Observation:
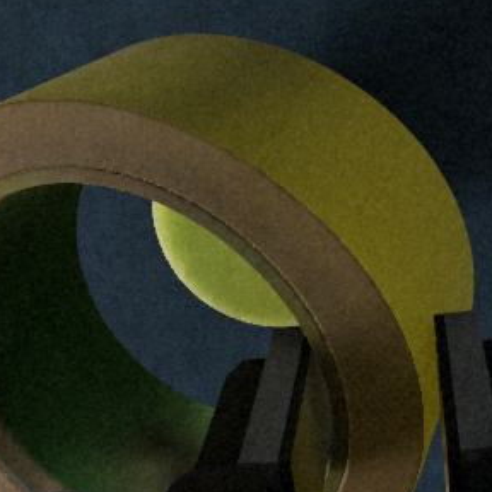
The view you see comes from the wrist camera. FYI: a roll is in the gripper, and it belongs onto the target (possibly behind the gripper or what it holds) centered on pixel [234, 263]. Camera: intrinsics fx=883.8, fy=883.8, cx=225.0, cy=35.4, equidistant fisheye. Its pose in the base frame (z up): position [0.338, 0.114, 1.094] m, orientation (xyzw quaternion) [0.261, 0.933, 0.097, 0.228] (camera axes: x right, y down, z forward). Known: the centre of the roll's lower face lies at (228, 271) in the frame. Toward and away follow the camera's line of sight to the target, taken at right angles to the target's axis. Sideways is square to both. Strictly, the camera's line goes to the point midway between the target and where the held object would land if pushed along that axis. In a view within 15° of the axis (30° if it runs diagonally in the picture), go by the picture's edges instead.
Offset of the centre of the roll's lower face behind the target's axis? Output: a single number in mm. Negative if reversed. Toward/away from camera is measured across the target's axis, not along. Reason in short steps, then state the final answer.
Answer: Leading end at (228, 271), target at (234, 263)
Gap along the axis ≈ 7.6 mm
Pushed straight on, it lands at (241, 253)
Its miss has a component of 11.8 px toward the viewer
Scale that way ≈ 3.5 px/mm
Offset = 11.8 / 3.5 = 3.4 mm
Final answer: -3.4
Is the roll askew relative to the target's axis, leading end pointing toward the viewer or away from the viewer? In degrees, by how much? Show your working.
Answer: If it were straight, the roll would be seen about 40° from end-on
It's seen about 35° from end-on
Its back end leans 40 - 35 = 5° toward the viewer, so its leading end points away from the viewer
Final answer: away, 5°
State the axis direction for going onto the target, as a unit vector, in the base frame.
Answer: [0.00, 0.00, -1.00]
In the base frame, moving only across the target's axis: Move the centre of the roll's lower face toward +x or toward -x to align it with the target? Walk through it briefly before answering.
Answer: Move to the right ≈ 0.0 mm, along [-0.45, 0.90, 0.00]
Move away from the viewer ≈ 3.4 mm, along [0.90, 0.45, 0.00]
x: 0.0 × -0.45 + 3.4 × 0.9 = 3.1 mm
Final answer: +x
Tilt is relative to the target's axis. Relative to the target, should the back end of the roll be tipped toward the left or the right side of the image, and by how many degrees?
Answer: Toward the right side, 4 degrees
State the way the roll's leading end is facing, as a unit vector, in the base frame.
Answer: [0.05, 0.09, -0.99]
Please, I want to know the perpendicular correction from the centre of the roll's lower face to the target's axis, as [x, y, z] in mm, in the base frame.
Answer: [3.0, 1.5, 0.0]
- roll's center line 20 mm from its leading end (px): (189, 314)
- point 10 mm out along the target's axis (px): (217, 287)
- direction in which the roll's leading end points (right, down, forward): [0.39, -0.20, 0.90]
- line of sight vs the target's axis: 39°
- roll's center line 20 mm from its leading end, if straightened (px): (190, 323)
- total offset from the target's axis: 3.4 mm
